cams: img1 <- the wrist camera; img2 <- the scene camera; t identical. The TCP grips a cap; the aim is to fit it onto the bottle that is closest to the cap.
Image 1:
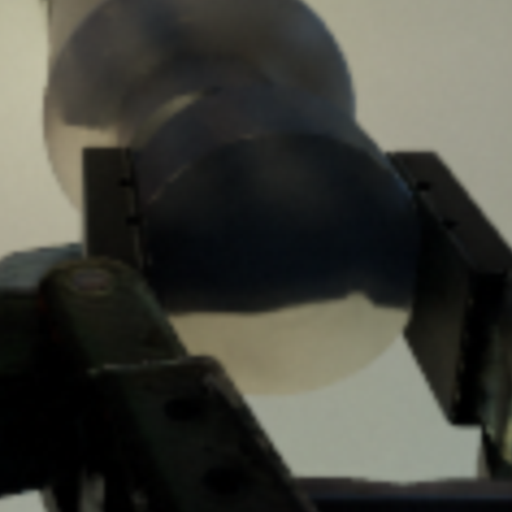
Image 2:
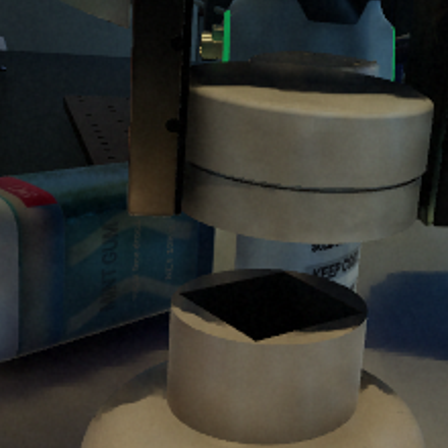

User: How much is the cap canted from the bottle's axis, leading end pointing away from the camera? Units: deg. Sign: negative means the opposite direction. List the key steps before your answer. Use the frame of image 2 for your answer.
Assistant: If it were straight, the cap would be seen about 74° from end-on
It's seen about 73° from end-on
Its tail end leans 74 - 73 = 1° toward the camera, so its leading end points away from the camera
Answer: +1
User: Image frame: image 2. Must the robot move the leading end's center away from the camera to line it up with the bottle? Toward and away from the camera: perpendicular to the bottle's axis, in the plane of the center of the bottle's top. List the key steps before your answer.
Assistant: Image 2: leading end at (298, 202), bottle at (271, 303)
Image 1: leading end at (256, 206), bottle at (217, 179)
Let g be the gap along the axis, d the offset away from image 2's camera, and s the offset to the right in image 2
s ≈ 2.9 mm
In image 2 it looks 16.3 mm out along the axis: 0.92 g + 0.39 d = 16.3
In image 1 it looks 5.3 mm out along the axis: 0.42 g - 0.79 d + 0.44 s = 5.3
Solving: g = 16.2 mm, d = 3.5 mm
Answer: no
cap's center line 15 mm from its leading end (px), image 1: (273, 256)
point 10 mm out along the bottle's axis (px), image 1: (225, 206)
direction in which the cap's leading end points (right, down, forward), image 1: [0.00, -0.33, 0.95]
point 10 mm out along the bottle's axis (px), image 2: (276, 244)
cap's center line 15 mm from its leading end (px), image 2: (305, 110)
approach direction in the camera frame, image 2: [-0.13, 0.95, 0.29]
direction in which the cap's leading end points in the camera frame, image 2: [-0.13, 0.94, 0.30]
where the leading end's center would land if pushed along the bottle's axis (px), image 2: (290, 295)
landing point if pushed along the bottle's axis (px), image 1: (239, 162)
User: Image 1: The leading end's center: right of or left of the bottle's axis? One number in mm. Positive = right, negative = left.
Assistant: +4.3
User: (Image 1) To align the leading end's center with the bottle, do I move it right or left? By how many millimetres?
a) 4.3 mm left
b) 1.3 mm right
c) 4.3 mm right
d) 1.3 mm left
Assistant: a
